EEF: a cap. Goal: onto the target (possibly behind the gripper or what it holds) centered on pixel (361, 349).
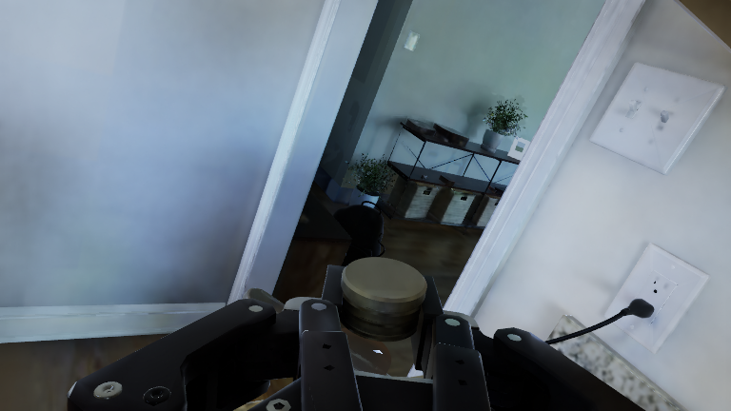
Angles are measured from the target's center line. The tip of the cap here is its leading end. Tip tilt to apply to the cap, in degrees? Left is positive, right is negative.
+13°
